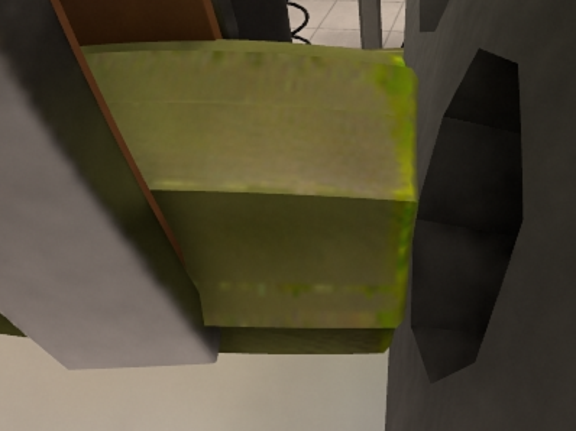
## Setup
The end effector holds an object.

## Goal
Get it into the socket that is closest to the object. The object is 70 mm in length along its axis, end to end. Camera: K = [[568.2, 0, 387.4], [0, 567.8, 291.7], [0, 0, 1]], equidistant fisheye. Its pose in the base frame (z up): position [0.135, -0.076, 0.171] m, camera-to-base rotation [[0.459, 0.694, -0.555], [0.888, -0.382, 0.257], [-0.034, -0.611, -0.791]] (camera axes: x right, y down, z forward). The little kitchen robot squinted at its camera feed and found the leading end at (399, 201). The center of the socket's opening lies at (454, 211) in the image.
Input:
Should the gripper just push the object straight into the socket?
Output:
Not yet. Tilt the object's rear end 6° up in the image and 5° towards the camera, pivoting on its leading end. Then guide it straight in.
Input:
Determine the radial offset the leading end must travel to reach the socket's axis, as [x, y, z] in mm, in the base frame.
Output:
[0.0, 0.0, -0.1]
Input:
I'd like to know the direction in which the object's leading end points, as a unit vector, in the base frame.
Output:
[0.44, 0.89, -0.14]
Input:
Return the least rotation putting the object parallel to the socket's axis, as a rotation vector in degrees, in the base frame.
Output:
[-7, 3, 0]
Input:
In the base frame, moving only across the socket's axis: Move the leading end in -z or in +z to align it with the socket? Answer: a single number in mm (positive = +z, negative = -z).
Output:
-0.1
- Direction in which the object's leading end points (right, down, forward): [0.99, 0.05, 0.10]
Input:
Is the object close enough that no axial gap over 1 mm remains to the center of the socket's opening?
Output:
No
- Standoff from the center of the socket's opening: 7.7 mm
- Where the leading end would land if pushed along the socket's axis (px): (454, 211)
